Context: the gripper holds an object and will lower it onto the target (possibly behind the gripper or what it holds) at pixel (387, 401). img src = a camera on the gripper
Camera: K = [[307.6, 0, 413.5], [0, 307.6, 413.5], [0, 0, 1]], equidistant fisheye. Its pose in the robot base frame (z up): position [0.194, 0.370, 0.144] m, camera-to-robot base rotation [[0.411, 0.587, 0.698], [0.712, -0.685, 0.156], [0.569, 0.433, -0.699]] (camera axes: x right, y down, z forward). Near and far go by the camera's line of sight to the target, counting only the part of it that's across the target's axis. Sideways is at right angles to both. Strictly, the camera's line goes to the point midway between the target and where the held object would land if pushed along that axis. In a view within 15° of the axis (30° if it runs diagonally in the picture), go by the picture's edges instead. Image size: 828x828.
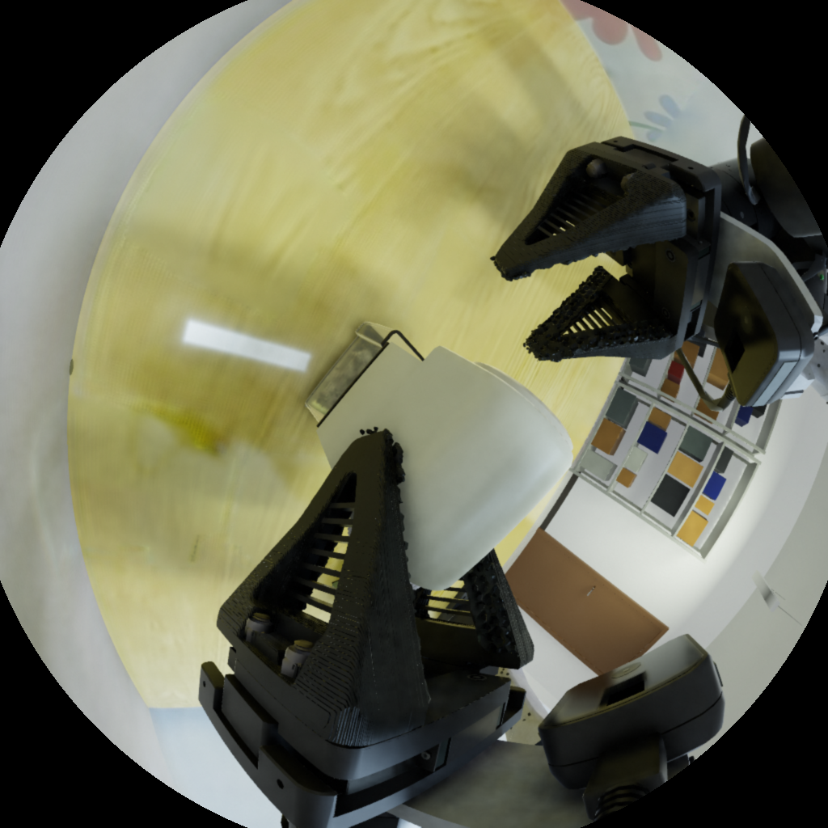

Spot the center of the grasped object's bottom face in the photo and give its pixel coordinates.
(388, 412)
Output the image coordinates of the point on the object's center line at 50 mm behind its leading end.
(445, 478)
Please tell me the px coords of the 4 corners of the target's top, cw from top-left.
(396, 326), (446, 382), (380, 463), (316, 426)
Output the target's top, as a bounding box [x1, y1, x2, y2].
[316, 326, 446, 463]
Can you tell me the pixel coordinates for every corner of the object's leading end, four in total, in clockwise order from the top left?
(389, 339), (451, 399), (388, 470), (314, 427)
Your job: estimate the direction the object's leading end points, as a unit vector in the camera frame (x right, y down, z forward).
[-0.45, -0.45, 0.77]
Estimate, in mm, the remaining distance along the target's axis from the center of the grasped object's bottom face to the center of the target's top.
9 mm
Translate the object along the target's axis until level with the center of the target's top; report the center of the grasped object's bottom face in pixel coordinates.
(379, 404)
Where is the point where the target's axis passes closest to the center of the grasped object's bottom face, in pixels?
(397, 409)
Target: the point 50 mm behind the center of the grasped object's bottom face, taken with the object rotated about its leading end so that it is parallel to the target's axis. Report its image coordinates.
(461, 473)
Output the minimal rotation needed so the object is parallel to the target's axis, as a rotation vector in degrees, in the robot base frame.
[-6, 5, 0]
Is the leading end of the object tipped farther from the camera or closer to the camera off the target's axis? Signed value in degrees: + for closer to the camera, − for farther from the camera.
-6
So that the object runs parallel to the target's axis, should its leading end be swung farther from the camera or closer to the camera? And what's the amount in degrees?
closer, 6 degrees
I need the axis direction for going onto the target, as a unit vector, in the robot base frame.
[0.00, 0.00, -1.00]
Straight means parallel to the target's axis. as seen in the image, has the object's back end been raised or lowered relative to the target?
it's been lowered.
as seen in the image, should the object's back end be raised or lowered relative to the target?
it should be raised.
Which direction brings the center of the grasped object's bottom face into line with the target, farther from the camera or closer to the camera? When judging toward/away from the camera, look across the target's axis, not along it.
farther
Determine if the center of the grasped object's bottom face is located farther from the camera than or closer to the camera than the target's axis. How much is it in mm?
closer, 3 mm
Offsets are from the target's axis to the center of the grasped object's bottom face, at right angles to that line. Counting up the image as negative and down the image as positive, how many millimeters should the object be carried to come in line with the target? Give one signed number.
-4 mm
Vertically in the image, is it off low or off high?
Low
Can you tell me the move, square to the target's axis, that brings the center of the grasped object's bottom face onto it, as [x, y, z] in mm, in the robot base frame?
[2.3, 4.2, 0.0]
